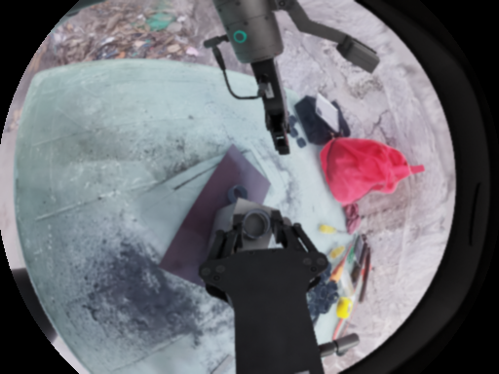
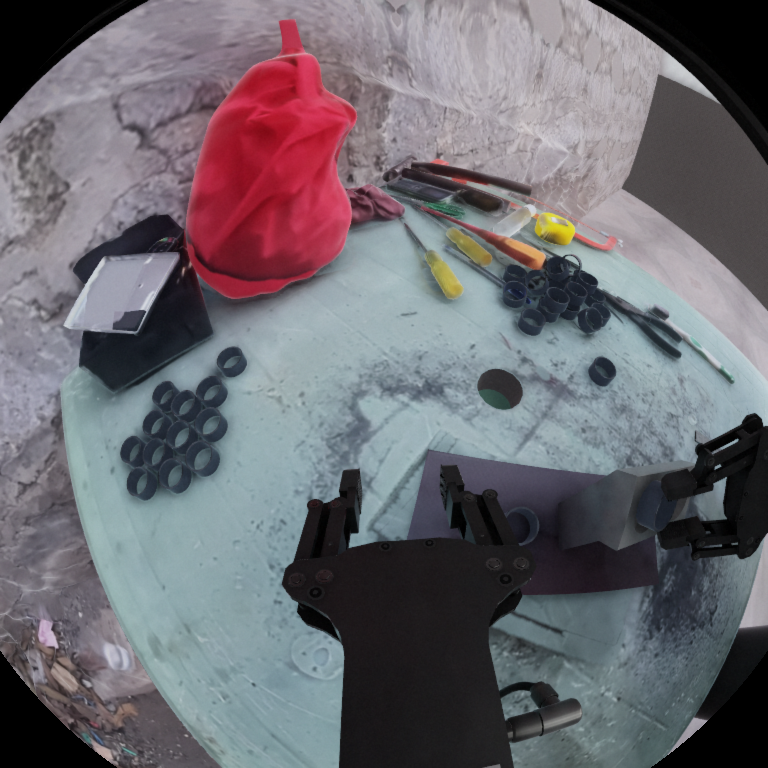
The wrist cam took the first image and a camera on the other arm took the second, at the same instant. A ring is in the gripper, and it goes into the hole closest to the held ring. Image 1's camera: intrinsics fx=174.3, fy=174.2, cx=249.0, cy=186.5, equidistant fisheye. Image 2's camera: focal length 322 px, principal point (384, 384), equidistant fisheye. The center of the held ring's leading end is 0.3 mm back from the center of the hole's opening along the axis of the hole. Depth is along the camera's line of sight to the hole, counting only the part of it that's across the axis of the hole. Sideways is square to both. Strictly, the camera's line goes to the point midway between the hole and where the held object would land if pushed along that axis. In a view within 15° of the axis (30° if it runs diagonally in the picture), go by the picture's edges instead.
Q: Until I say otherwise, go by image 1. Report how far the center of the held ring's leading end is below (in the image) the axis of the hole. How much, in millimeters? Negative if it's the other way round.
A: -1
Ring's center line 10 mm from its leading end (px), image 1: (256, 223)
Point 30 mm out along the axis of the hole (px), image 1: (251, 221)
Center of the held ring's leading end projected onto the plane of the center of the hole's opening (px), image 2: (649, 502)
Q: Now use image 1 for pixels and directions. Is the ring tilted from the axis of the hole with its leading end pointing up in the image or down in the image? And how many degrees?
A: 0°
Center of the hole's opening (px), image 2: (649, 509)
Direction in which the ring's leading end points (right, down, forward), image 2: [-0.19, -0.05, 0.98]
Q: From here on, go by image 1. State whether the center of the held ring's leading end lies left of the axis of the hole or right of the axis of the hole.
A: Right
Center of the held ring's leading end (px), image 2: (649, 502)
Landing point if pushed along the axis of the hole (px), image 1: (256, 224)
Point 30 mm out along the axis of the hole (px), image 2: (685, 524)
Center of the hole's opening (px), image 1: (250, 225)
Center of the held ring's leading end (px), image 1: (256, 224)
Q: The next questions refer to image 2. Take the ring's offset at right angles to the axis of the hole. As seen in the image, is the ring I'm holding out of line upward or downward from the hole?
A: upward
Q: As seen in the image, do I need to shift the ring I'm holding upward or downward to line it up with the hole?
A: downward
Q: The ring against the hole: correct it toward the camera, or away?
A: away
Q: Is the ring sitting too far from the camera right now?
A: No
